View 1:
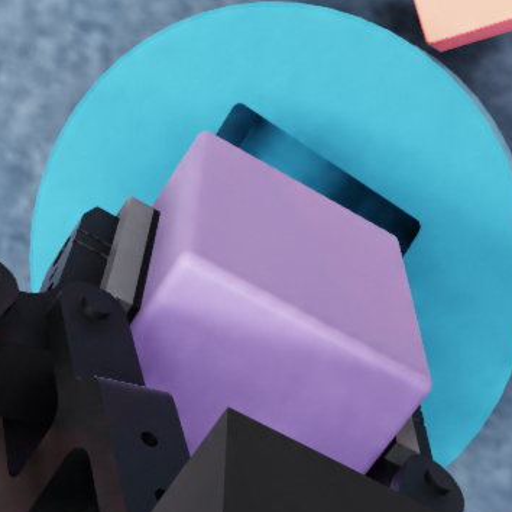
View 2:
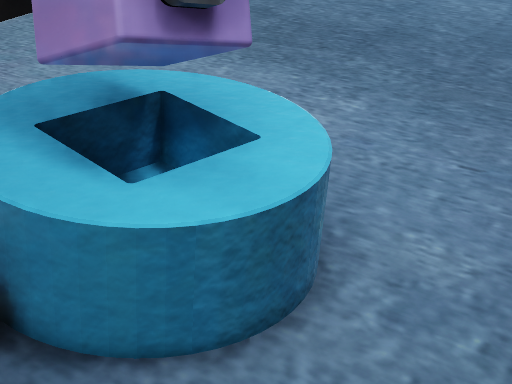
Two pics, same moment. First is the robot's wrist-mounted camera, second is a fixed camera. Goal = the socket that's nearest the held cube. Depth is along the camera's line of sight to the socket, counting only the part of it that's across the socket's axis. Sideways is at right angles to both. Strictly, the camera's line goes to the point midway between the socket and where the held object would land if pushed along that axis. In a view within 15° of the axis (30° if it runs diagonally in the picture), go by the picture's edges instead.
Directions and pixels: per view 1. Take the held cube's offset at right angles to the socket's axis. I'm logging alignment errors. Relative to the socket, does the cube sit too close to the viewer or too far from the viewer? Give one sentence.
It sits too close to the viewer.
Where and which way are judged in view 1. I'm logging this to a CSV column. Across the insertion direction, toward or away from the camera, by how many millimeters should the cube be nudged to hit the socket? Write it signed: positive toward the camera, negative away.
-1.3
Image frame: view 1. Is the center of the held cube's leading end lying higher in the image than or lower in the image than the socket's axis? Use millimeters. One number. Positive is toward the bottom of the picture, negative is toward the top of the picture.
-0.2
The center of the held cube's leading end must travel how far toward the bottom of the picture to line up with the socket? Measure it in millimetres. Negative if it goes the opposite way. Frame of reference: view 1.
+0.2
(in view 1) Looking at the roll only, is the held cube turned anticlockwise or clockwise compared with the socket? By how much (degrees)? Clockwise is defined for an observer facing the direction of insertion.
clockwise, 2.1 degrees
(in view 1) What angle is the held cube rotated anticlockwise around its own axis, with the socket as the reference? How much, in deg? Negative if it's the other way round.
-2.1
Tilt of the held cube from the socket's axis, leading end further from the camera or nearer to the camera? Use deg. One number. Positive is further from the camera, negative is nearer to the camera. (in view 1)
+0.3
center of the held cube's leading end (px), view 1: [240, 273]
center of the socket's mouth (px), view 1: [266, 259]
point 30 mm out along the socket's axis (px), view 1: [232, 279]
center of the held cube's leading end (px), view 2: [145, 56]
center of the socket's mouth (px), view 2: [148, 131]
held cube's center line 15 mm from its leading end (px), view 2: [141, 9]
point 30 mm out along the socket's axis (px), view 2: [148, 47]
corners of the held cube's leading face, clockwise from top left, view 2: [35, 65], [119, 41], [254, 46], [164, 66]
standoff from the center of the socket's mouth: 27.1 mm
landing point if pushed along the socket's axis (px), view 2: [145, 131]
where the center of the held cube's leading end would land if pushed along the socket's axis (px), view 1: [270, 255]
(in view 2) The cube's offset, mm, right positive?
-1.2 mm
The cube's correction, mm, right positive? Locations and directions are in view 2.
1.2 mm
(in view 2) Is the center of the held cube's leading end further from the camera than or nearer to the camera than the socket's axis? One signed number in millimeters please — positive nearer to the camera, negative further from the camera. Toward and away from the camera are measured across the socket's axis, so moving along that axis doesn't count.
+0.5
